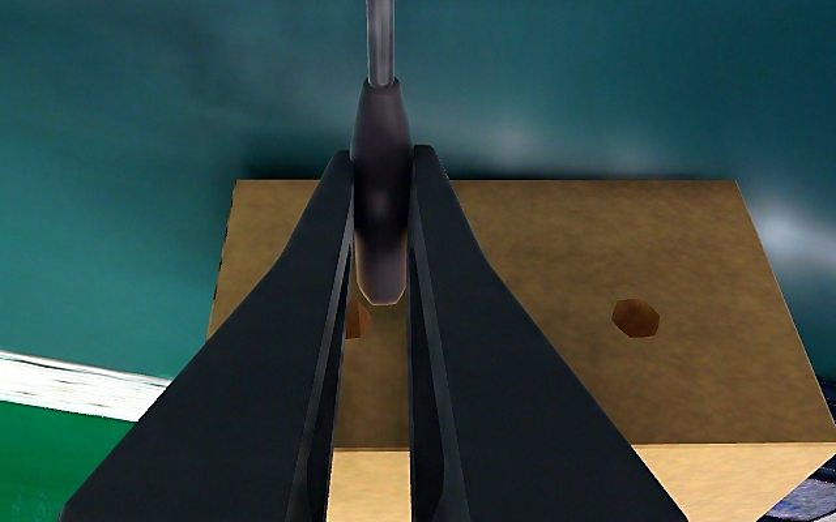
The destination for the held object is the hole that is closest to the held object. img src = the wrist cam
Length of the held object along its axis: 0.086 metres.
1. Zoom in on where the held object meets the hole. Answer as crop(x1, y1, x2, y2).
crop(250, 140, 470, 360)
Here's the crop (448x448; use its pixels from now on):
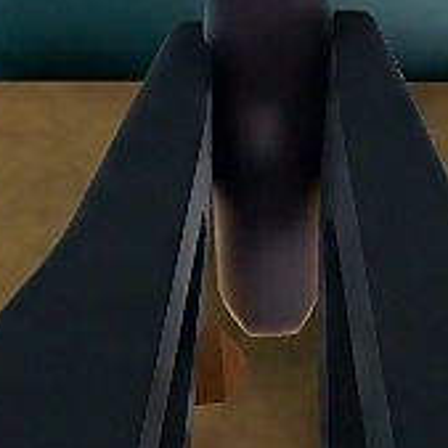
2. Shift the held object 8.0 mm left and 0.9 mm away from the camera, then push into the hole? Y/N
Yes. It's already straight, so go ahead.
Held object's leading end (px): (270, 307)
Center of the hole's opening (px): (196, 365)
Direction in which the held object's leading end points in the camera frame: [-0.03, 0.61, 0.79]
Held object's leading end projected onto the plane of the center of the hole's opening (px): (272, 367)
